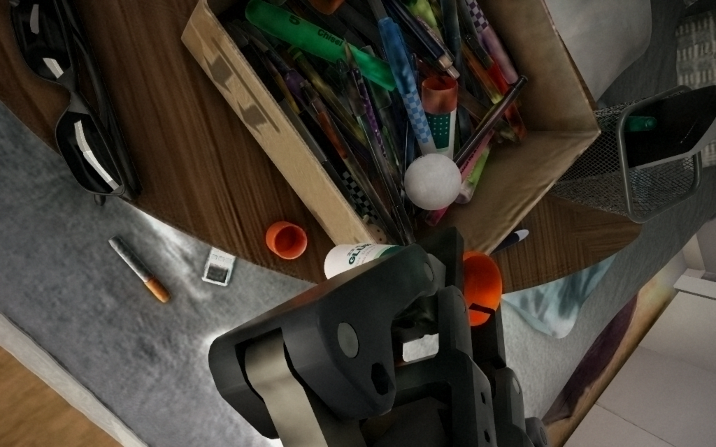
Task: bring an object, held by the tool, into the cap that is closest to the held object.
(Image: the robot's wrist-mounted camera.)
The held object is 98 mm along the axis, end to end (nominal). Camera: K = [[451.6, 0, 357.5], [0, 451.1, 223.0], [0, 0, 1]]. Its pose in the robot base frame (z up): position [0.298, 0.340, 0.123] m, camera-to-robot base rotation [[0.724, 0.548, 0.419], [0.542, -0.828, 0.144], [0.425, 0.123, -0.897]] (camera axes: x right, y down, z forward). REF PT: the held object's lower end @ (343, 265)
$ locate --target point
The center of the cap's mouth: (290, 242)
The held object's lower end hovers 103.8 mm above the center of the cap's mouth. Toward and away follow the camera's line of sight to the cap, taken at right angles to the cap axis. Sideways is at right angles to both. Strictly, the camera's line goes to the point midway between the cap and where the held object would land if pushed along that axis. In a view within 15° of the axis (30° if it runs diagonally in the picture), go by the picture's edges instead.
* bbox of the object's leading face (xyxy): [324, 244, 362, 287]
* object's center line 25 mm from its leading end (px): (367, 270)
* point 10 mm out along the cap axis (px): (294, 244)
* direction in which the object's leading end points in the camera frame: [-0.51, 0.00, 0.86]
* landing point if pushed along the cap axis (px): (288, 237)
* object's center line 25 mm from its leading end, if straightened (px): (363, 276)
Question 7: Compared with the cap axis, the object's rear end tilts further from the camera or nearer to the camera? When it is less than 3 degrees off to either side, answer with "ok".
ok
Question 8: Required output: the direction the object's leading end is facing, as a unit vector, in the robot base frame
[-0.01, -0.15, -0.99]
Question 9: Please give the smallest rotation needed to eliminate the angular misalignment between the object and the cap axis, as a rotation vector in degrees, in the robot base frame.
[9, 0, 0]
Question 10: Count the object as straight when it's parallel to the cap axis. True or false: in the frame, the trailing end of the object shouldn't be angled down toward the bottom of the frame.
False
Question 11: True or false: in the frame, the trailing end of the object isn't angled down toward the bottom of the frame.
True
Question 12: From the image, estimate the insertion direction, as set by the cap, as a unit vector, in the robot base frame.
[0.00, 0.00, -1.00]
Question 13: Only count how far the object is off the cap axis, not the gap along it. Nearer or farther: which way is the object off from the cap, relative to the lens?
Nearer
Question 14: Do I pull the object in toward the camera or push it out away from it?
Push it out away from the camera, 3.2 mm.
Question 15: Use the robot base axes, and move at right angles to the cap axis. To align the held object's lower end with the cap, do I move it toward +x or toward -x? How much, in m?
0.0035 m +x
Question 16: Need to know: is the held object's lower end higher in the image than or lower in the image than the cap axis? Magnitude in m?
0.0025 m higher
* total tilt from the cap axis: 9 degrees
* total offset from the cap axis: 0.0041 m
